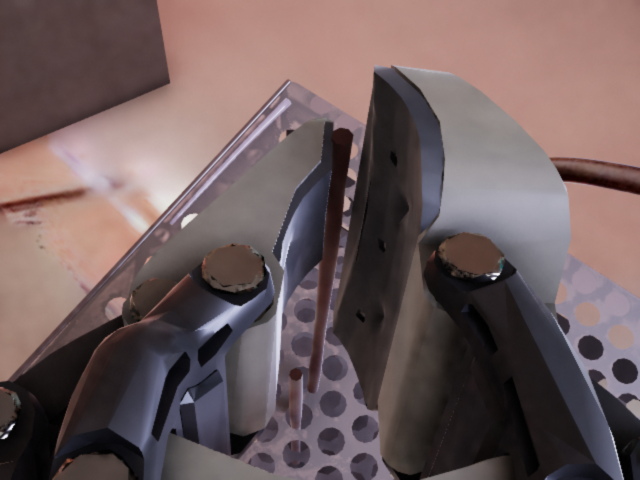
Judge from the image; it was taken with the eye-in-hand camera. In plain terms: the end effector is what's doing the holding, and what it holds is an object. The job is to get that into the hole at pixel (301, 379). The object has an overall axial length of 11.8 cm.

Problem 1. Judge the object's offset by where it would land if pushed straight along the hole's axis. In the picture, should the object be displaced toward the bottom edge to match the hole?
No

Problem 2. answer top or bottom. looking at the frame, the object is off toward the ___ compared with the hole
bottom

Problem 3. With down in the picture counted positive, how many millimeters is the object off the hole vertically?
3.3 mm

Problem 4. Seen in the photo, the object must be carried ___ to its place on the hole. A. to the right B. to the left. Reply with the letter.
B

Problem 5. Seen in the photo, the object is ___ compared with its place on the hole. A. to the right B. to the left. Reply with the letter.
A

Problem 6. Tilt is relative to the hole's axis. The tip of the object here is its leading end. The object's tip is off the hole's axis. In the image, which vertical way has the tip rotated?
Down

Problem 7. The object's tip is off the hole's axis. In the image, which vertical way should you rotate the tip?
Up
